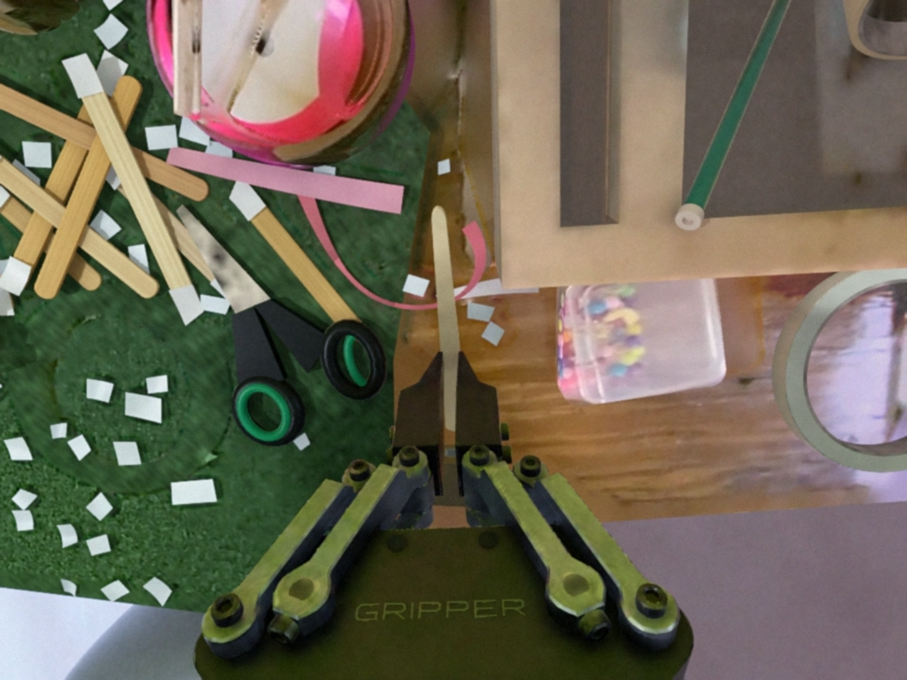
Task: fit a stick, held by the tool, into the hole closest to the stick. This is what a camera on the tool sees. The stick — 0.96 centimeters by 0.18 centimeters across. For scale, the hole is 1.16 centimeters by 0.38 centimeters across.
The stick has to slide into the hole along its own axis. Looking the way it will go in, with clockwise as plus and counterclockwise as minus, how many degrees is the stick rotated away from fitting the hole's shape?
-6°
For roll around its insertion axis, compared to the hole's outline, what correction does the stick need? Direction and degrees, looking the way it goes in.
Clockwise 6°
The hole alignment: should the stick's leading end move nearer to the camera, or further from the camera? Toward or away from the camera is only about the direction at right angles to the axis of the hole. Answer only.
Nearer
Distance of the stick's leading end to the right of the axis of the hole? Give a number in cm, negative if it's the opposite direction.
0.00
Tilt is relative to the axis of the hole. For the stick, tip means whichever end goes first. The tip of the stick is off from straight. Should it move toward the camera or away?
toward
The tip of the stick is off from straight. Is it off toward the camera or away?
away
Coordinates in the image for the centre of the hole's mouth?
x=459, y=452
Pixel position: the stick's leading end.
x=457, y=429
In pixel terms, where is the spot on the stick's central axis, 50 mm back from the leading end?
x=450, y=351
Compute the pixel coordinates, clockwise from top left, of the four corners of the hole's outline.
x=446, y=449, x=472, y=449, x=471, y=456, x=445, y=455
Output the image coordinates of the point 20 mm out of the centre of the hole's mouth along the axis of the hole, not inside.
x=456, y=423
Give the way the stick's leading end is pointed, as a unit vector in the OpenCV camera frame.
[0.05, 0.70, 0.72]
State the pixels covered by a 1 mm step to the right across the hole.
2.2
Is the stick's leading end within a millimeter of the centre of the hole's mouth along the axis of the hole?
No
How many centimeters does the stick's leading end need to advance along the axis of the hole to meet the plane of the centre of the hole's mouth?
1.36 cm
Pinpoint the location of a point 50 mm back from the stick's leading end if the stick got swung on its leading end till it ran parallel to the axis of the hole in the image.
x=449, y=342
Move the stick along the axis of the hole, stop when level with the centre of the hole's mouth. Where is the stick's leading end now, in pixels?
x=458, y=449
